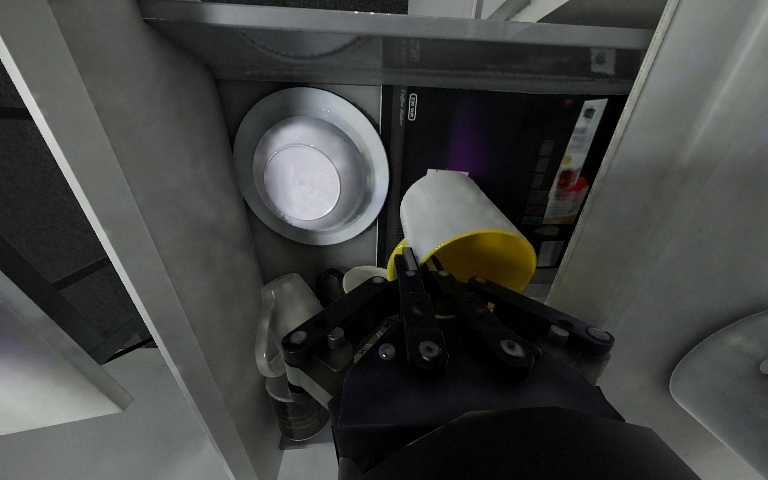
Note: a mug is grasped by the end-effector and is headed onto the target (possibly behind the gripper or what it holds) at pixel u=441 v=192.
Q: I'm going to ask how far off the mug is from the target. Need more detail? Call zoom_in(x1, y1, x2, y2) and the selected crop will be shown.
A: zoom_in(190, 0, 580, 390)
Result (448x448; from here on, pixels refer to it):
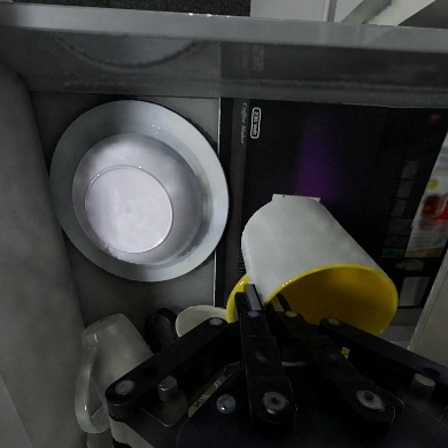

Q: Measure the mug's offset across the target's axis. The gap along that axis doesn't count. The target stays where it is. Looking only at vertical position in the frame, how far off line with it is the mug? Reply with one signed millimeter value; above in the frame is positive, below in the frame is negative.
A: -4.8 mm

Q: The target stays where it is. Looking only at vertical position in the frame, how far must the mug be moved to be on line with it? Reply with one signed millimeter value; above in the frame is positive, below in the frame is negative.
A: +4.8 mm

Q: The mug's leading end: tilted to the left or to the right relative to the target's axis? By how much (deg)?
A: Right, 1.2°

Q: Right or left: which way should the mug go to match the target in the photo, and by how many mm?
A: Right, 16.5 mm

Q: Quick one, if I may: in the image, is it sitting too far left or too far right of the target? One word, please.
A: left

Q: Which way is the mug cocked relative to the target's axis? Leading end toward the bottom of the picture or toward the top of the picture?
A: Up

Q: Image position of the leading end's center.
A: (286,239)

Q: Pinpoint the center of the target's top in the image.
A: (289,220)

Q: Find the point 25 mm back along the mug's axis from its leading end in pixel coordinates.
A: (294,255)

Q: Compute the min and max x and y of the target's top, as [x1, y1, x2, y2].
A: [213, 96, 389, 307]

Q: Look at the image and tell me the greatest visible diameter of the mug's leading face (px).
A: 95 px

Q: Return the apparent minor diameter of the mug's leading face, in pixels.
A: 76 px

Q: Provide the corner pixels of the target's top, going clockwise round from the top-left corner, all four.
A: (219,96), (389,106), (337,307), (213,307)

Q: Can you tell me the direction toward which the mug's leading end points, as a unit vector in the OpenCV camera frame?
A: [-0.05, -0.60, 0.79]

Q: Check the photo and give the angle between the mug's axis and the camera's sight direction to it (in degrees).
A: 33.5°

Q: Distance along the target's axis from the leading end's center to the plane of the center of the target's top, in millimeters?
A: Hard to tell at this size: roughly 44 to 74 mm. A closer look would help.

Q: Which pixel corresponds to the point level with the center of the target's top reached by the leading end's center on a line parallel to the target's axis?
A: (273,225)

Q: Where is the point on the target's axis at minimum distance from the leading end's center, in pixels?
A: (305,234)
